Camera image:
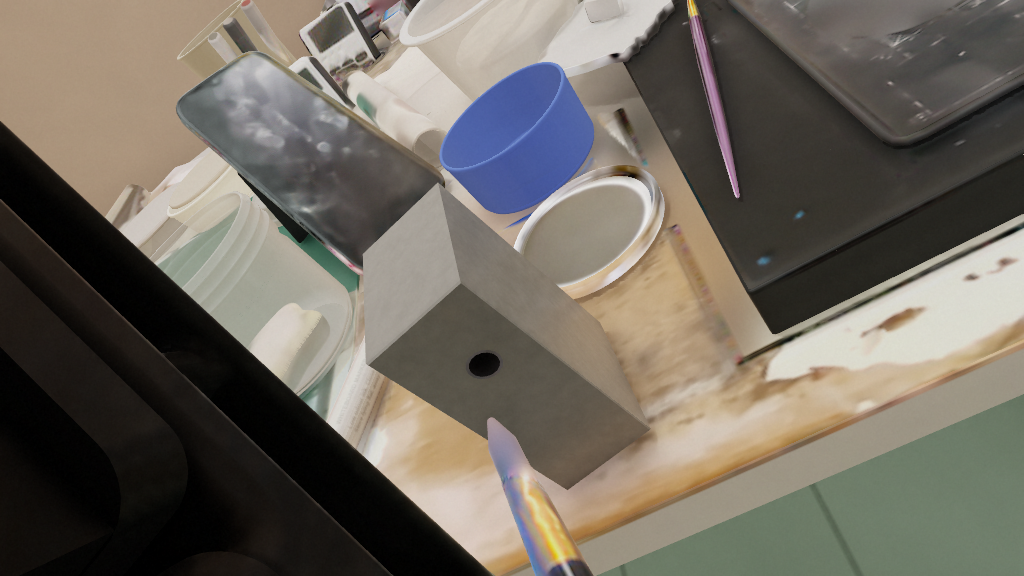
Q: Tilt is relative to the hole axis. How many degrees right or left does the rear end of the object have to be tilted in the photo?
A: 7° left.

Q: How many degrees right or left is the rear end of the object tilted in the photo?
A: 7° right.

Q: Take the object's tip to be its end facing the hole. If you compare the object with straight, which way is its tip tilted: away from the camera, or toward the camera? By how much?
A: Away from the camera, 11 degrees

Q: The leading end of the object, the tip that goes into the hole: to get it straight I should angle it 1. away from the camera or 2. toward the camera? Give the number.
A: 2

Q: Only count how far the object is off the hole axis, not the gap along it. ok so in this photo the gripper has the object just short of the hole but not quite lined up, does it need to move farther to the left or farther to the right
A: farther to the right

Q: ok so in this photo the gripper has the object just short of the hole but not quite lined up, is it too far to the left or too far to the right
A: too far to the left

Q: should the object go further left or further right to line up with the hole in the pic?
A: further right

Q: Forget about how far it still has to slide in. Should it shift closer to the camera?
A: No

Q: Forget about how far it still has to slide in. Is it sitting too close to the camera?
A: Yes
